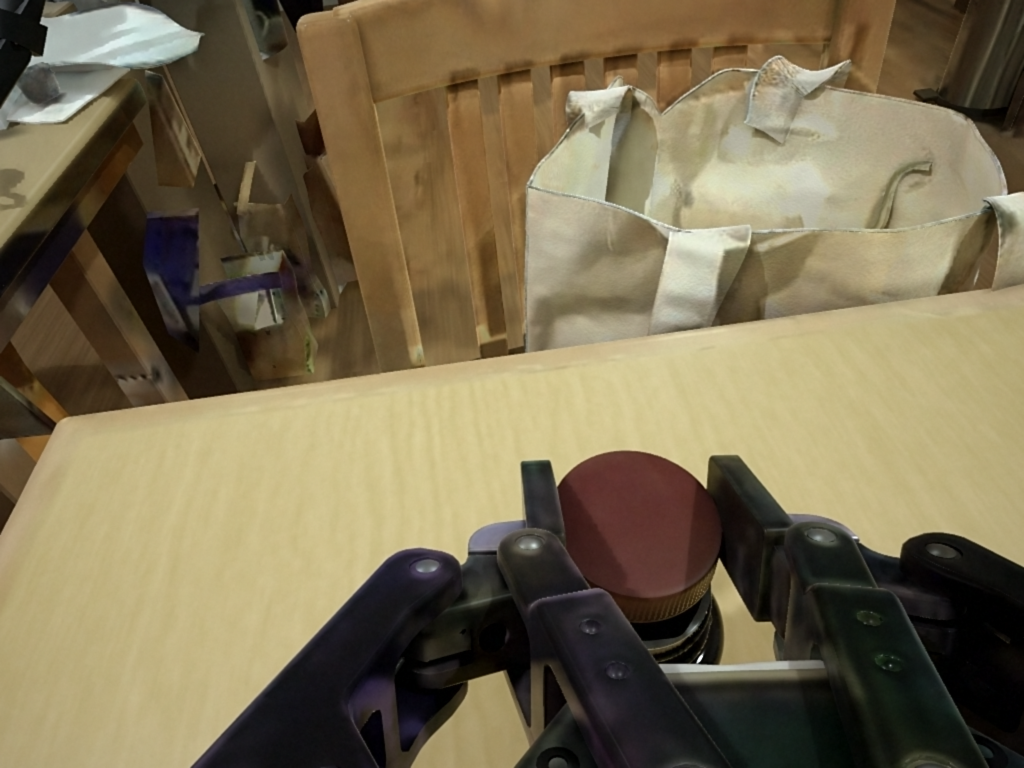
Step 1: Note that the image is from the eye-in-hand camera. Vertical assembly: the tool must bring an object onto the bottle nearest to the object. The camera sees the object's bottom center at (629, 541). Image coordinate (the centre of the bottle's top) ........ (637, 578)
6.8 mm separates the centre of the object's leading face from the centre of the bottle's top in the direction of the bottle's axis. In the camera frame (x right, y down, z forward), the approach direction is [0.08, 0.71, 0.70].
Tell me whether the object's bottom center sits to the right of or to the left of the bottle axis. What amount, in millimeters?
left, 2.7 mm
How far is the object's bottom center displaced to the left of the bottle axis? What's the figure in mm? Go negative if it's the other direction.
+2.7
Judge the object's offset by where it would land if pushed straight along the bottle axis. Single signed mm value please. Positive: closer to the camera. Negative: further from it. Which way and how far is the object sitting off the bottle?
-6.1
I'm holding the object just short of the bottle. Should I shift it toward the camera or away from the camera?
I should shift it toward the camera.
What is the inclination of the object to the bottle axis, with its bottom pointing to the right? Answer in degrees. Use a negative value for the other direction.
-5
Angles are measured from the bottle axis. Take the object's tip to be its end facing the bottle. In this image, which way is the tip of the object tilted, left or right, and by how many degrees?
Left, 5 degrees
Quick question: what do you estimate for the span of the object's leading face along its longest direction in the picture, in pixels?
175 px
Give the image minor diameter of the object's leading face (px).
147 px
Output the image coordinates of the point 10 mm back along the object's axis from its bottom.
(634, 519)
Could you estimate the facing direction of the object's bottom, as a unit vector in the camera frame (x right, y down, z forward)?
[0.01, 0.69, 0.73]
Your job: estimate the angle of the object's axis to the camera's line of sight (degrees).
31 degrees
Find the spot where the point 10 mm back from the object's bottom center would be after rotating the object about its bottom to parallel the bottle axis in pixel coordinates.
(631, 517)
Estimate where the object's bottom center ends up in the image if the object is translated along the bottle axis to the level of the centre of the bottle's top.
(628, 555)
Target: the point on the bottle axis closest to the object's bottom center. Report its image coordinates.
(639, 564)
